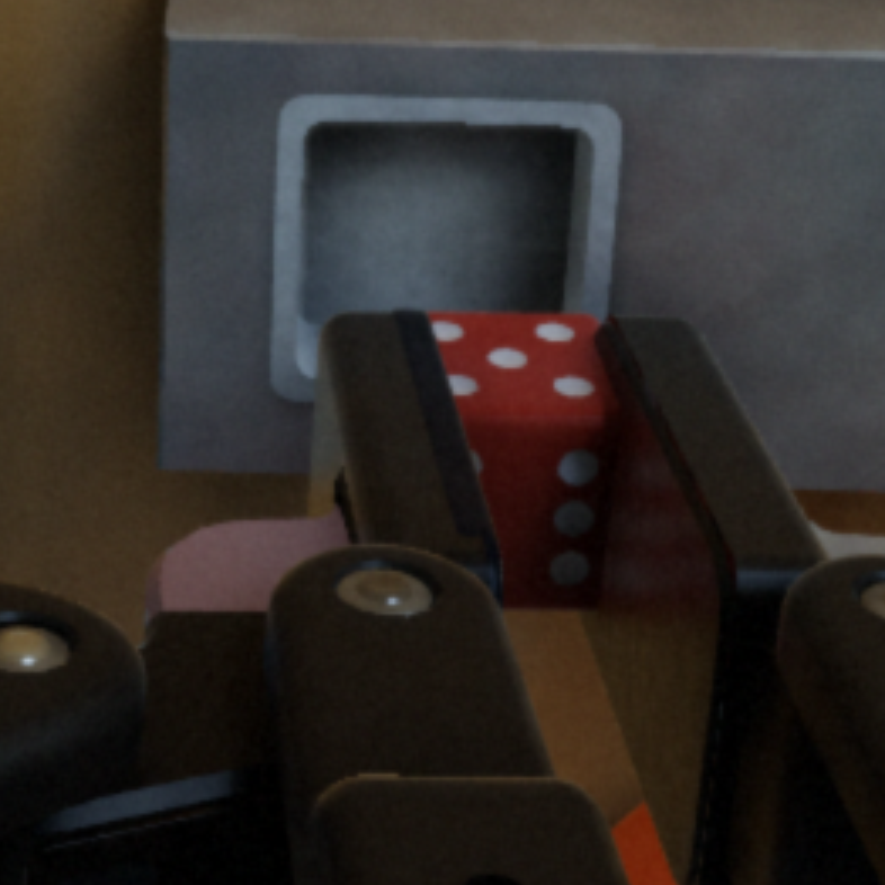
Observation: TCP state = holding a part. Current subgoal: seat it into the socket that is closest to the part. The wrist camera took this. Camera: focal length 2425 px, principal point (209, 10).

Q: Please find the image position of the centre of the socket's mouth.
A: (442, 255)
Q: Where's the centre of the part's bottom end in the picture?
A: (484, 402)
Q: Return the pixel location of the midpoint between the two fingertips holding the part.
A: (495, 450)
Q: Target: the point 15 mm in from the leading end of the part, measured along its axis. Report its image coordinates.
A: (515, 515)
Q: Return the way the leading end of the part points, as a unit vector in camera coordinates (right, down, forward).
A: [-0.03, -0.34, 0.94]
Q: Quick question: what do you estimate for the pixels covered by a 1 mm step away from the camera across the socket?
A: 12.2
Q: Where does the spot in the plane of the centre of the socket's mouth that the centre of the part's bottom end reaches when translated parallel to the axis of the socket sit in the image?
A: (473, 337)
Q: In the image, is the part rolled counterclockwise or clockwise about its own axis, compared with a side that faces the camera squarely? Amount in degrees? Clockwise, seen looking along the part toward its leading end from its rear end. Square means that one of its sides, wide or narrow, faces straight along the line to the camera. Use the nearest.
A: Clockwise, 17.0°
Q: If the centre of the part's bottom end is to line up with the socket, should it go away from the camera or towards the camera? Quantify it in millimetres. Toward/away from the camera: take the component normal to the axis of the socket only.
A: Towards, 7.1 mm
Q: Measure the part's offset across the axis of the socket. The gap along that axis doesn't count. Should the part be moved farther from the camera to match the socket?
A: No
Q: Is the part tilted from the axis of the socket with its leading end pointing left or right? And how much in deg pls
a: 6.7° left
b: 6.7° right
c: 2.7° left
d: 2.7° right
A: c
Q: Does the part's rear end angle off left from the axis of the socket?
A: No
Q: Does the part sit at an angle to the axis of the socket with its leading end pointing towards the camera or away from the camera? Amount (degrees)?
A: Towards, 1.4°
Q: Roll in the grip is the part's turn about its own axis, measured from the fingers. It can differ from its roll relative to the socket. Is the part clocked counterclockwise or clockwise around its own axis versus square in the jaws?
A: Counterclockwise
